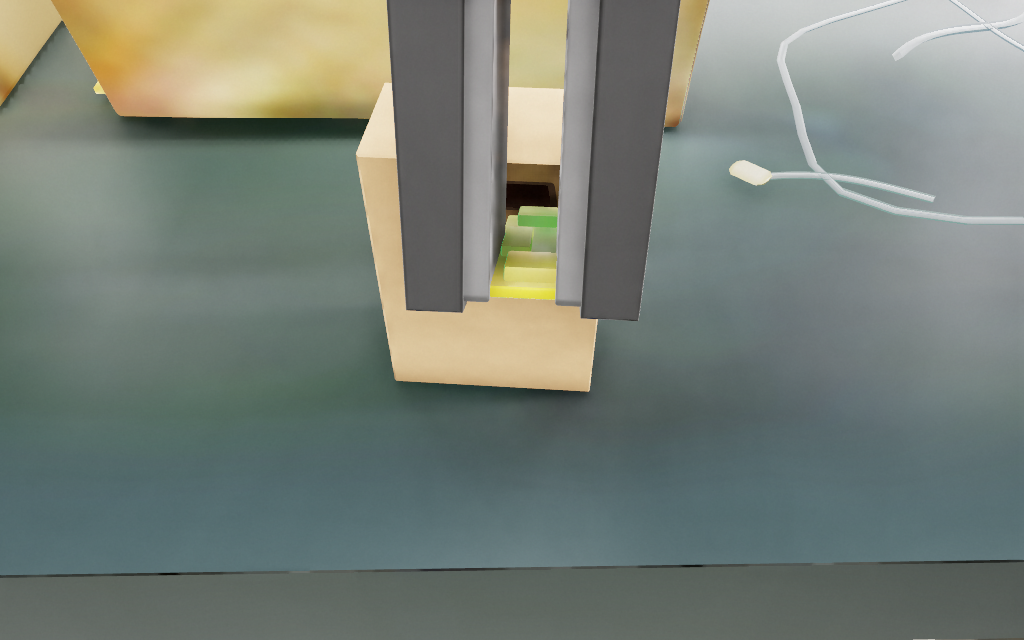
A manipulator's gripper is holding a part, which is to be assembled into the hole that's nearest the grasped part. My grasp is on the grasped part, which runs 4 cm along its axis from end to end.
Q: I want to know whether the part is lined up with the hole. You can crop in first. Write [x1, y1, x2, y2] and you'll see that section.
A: [370, 100, 670, 400]
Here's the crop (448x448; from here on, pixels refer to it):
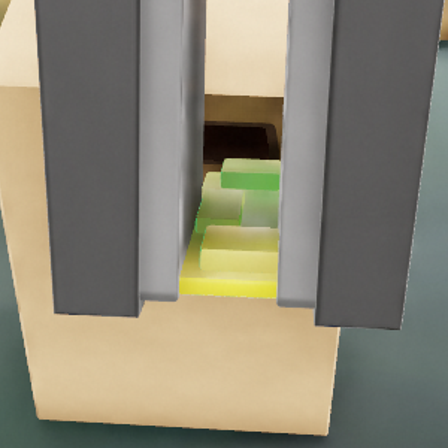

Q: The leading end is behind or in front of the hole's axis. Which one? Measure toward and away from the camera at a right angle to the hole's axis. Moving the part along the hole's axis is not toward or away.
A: Behind

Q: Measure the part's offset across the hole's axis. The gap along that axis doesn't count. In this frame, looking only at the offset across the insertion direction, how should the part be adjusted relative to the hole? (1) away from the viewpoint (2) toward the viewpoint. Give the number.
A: 2

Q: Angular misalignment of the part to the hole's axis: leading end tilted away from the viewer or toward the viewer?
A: Away

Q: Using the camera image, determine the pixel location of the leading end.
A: [245, 172]

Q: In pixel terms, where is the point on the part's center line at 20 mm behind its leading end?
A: [238, 215]

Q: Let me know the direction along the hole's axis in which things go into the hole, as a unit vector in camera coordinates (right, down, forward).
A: [0.07, -0.71, 0.70]

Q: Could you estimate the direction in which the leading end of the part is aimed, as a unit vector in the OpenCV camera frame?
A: [0.06, -0.34, 0.94]

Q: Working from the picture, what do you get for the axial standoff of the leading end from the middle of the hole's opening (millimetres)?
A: 1.5

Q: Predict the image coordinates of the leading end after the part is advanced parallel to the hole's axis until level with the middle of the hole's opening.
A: [246, 164]

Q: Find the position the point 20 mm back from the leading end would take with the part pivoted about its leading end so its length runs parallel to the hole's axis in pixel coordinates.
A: [234, 294]

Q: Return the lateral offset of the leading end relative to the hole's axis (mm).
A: 3.7
